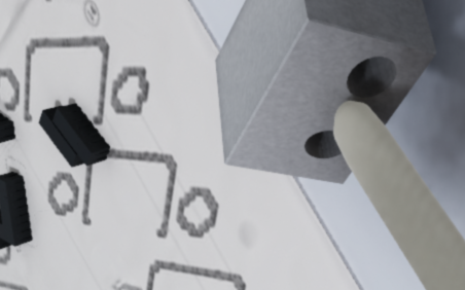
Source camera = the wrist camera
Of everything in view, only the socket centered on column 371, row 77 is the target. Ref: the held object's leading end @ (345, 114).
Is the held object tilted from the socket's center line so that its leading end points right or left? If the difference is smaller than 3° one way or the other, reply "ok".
Left

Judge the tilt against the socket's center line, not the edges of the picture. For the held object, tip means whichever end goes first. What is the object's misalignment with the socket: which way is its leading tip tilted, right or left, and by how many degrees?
Left, 14.7 degrees

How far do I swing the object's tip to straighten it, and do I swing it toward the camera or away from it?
11.6°, toward the camera

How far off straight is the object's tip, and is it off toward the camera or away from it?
11.6°, away from the camera

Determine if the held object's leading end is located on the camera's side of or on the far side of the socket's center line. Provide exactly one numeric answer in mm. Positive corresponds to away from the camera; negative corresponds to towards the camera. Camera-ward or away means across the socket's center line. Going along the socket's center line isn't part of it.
8

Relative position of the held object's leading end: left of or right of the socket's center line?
Left

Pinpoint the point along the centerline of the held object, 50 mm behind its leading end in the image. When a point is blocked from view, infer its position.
(443, 260)

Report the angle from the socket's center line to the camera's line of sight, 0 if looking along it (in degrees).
47.5°

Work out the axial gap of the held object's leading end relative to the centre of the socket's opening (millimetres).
2 mm

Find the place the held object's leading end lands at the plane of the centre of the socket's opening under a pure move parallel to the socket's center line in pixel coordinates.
(344, 107)
